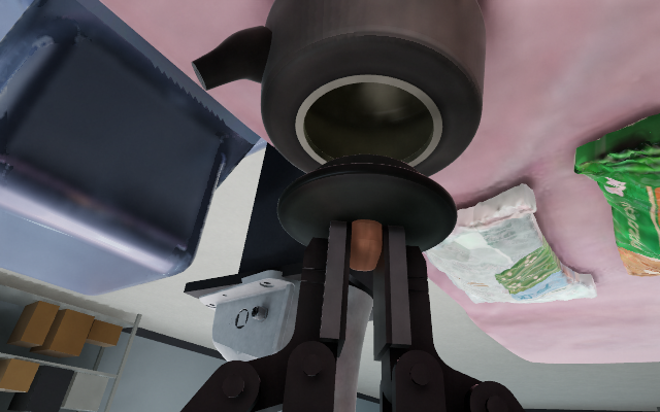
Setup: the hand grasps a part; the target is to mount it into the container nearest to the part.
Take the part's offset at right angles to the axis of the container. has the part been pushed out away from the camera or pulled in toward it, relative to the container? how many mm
pulled in toward the camera, 3 mm
